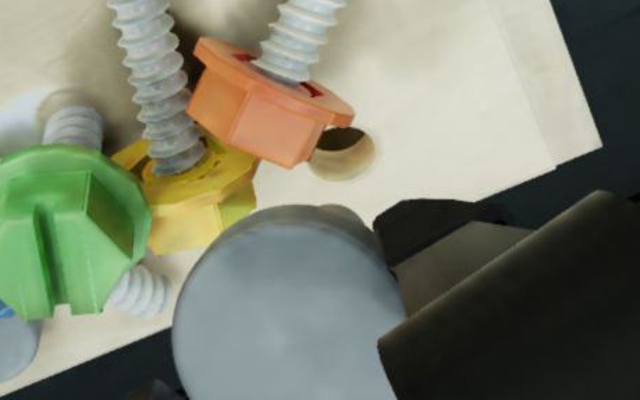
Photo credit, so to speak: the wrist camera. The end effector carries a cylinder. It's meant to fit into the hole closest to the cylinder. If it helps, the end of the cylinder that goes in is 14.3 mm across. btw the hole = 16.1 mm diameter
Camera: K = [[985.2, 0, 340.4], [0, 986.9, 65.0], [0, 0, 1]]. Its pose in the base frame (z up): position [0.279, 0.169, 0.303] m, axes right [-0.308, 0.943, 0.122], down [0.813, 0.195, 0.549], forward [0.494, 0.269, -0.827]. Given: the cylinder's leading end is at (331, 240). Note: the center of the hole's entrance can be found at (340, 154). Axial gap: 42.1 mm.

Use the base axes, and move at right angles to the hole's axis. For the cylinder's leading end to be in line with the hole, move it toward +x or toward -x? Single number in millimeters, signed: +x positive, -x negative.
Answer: 11.1
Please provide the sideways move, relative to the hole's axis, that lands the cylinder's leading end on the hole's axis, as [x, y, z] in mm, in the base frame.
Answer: [11.1, 10.8, 0.0]
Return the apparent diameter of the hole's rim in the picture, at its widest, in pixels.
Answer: 70
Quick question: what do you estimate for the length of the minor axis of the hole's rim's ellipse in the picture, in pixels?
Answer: 55
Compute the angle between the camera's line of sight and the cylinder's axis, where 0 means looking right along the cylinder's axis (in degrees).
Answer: 15
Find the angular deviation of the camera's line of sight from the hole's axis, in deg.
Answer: 39
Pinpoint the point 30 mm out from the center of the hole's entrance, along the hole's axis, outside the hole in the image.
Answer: (358, 246)
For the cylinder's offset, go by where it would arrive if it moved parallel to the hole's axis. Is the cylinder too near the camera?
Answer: Yes
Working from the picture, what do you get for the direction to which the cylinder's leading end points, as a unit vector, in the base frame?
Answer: [0.41, 0.34, -0.85]
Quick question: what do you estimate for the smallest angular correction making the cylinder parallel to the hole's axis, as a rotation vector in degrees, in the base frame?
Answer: [-20, 25, 0]
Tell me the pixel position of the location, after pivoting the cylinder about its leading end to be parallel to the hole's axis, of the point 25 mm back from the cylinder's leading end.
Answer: (349, 346)
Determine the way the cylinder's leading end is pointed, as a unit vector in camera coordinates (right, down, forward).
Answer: [0.09, -0.07, 0.99]
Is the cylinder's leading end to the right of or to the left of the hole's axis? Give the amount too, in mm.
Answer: 4.9 mm left
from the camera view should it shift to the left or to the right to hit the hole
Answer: to the right
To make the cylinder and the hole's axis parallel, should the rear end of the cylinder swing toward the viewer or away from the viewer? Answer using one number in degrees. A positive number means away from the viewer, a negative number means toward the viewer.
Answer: 31
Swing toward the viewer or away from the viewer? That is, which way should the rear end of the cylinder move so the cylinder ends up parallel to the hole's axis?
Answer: Away
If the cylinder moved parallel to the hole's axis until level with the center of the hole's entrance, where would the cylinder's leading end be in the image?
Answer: (310, 107)
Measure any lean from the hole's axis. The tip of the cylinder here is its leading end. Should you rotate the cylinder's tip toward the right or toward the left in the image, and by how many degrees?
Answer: Toward the left, 7°
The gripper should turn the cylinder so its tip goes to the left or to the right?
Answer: So the tip goes to the left.
